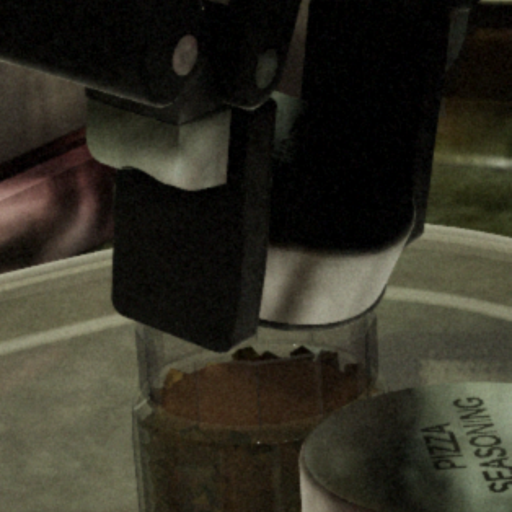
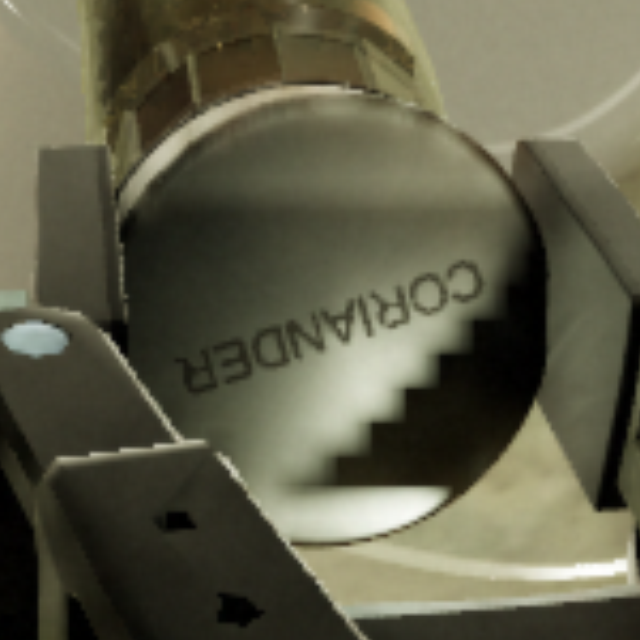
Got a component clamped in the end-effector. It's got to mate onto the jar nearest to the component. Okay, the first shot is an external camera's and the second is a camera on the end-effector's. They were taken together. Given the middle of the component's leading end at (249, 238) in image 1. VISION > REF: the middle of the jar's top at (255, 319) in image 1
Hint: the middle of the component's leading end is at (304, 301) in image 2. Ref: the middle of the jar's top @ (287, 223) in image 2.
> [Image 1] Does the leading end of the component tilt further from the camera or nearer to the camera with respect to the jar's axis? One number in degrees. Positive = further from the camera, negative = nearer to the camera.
18
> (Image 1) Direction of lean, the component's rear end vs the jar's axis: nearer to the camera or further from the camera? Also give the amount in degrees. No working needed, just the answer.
nearer, 18°
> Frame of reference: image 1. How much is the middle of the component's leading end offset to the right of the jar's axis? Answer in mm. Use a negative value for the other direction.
0
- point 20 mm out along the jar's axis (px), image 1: (247, 197)
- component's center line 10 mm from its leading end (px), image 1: (271, 187)
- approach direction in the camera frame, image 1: [0.09, 0.93, 0.36]
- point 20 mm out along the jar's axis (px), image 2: (314, 341)
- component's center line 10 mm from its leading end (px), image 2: (322, 318)
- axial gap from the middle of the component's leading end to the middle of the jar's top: 13 mm
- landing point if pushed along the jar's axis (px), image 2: (286, 224)
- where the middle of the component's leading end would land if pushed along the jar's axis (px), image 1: (254, 319)
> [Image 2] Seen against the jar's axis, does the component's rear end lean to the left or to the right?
right
